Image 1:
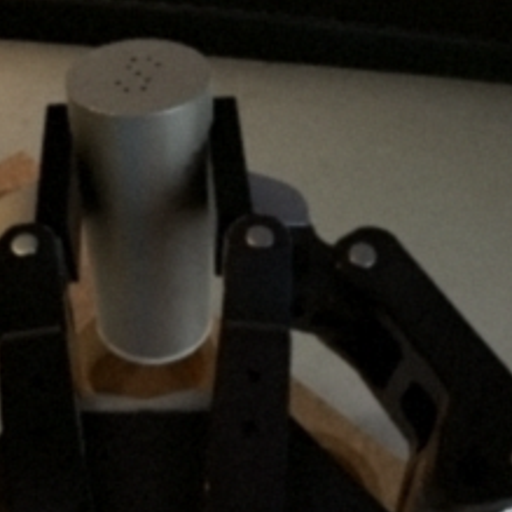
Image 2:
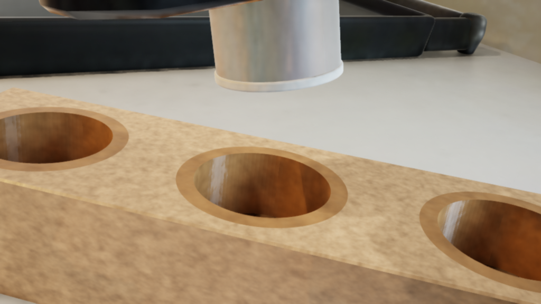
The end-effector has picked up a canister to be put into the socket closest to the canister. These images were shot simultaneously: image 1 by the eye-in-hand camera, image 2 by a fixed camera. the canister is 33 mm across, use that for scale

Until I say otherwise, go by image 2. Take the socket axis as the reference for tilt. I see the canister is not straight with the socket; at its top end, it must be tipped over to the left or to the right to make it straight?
It must be tipped to the right.
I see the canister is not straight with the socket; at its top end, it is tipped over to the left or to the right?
It is tipped to the left.
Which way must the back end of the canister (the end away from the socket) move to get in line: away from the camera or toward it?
Toward it
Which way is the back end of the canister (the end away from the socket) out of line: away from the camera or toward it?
Away from the camera
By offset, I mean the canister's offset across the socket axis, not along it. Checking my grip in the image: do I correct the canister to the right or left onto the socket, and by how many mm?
Left, 0.9 mm
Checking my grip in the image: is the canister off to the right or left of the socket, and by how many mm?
Right, 0.9 mm
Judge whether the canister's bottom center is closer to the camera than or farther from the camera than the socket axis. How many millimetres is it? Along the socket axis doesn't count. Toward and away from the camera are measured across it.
closer, 2.1 mm
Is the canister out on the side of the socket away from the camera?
No
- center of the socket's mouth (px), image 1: [145, 363]
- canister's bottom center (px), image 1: [154, 318]
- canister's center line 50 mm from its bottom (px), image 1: [144, 182]
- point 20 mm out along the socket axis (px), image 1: [151, 332]
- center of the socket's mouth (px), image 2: [262, 182]
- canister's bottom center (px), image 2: [279, 74]
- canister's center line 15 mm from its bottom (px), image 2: [274, 15]
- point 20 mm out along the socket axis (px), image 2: [270, 115]
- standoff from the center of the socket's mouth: 32.2 mm
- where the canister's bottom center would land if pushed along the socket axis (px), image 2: [265, 185]
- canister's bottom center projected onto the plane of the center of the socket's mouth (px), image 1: [144, 370]
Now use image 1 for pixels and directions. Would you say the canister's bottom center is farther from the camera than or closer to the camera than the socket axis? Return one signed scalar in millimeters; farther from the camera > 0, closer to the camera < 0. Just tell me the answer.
-2.3
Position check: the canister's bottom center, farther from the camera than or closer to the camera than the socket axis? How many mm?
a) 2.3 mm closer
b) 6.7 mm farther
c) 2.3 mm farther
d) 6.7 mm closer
a
